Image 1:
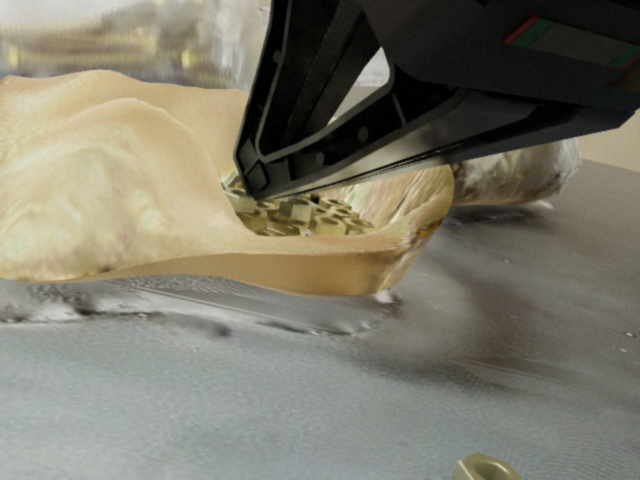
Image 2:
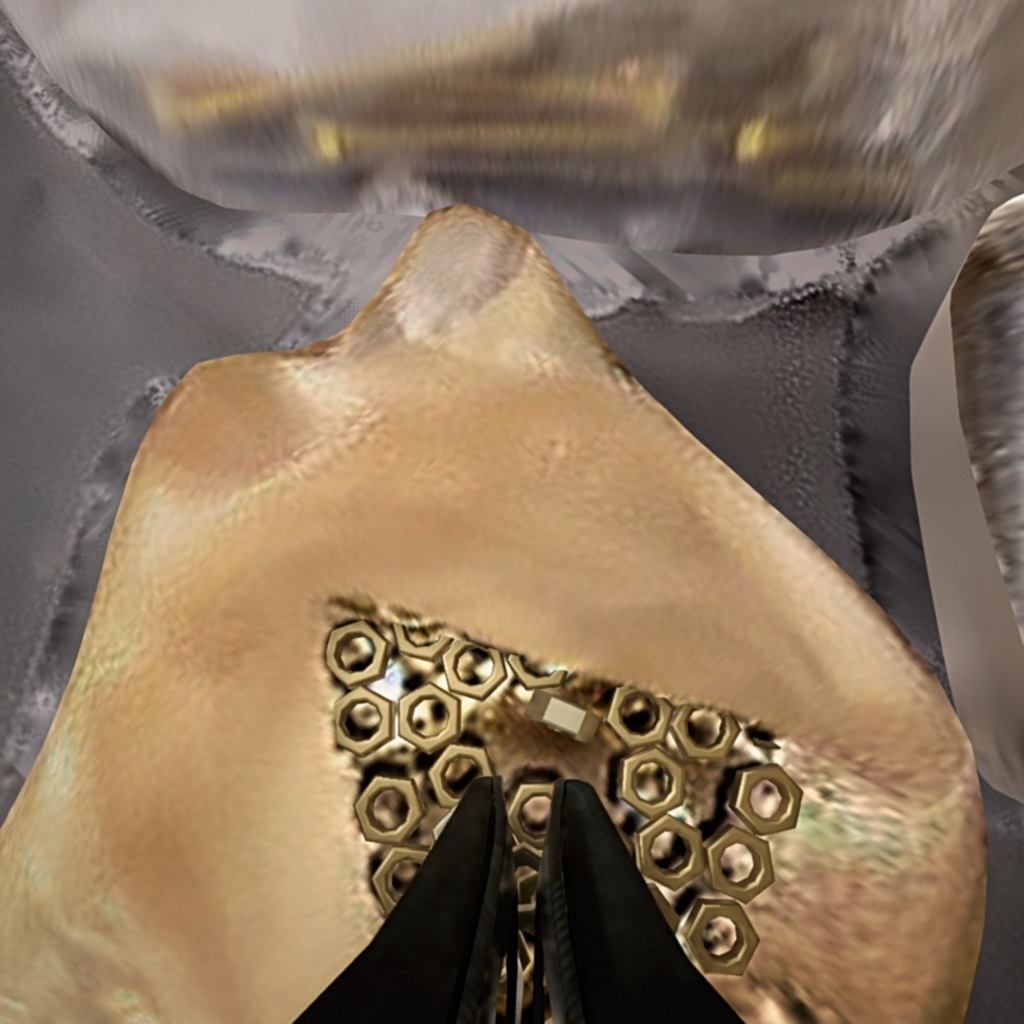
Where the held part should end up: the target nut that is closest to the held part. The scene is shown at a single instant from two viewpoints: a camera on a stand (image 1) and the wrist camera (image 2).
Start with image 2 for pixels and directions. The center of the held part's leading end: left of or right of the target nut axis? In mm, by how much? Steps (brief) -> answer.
Leading end at [523, 882], target nut at [493, 957]
Gap along the axis ≈ 4.7 mm
Pushed straight on, it lands at [522, 876]
Its miss has a component of 29.3 px right
Scale that way ≈ 8.26 px/mm
Offset = 29.3 / 8.26 = 3.5 mm
=> right, 3.5 mm

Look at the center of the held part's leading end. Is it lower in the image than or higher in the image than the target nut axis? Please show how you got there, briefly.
Leading end at [523, 882], target nut at [493, 957]
Gap along the axis ≈ 4.7 mm
Pushed straight on, it lands at [522, 876]
Its miss has a component of 80.9 px up in the image
Scale that way ≈ 8.99 px/mm
Offset = 80.9 / 8.99 = 9.0 mm
=> higher
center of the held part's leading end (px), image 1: [275, 195]
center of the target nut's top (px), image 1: [283, 227]
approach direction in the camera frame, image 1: [-0.24, 0.93, 0.28]
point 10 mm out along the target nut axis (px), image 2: [491, 979]
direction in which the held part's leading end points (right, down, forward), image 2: [0.02, 0.21, 0.98]
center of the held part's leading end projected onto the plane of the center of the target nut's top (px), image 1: [271, 213]

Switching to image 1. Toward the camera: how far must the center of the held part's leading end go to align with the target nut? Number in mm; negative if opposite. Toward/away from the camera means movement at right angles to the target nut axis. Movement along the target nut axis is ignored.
9.0

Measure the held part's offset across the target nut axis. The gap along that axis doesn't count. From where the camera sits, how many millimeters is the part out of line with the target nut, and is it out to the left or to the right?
3.6 mm, to the left

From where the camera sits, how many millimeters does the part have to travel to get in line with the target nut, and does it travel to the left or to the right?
3.6 mm, to the right
